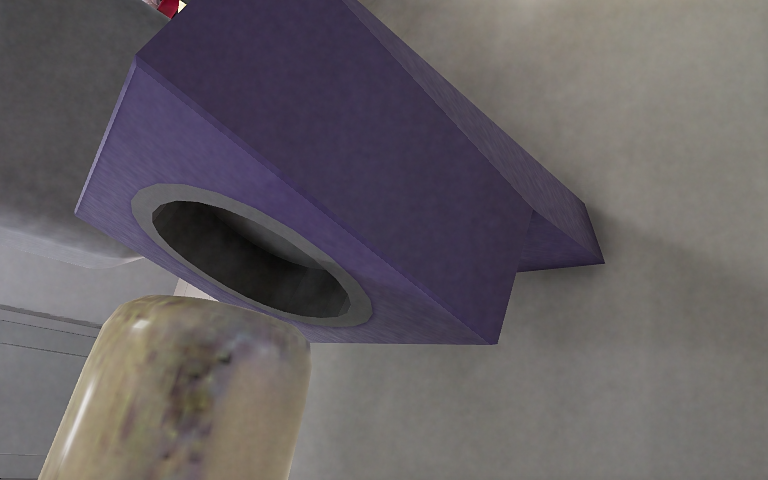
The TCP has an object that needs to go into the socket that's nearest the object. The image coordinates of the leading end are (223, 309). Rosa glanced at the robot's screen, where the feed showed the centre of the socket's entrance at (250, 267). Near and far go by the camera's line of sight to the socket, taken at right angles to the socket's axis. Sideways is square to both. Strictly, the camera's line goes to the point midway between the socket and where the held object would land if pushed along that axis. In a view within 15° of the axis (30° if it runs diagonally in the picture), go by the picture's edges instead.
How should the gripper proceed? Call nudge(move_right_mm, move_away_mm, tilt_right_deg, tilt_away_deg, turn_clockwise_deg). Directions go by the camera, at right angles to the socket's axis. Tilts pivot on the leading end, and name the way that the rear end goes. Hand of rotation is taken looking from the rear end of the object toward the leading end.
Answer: nudge(0.3, -2.6, -14, -5, 0)
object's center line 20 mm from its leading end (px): (194, 404)
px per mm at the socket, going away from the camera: 1.3
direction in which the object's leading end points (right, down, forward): [0.18, -0.93, 0.33]
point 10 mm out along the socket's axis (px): (227, 306)
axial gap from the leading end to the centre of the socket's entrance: 10 mm
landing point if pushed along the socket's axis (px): (247, 270)
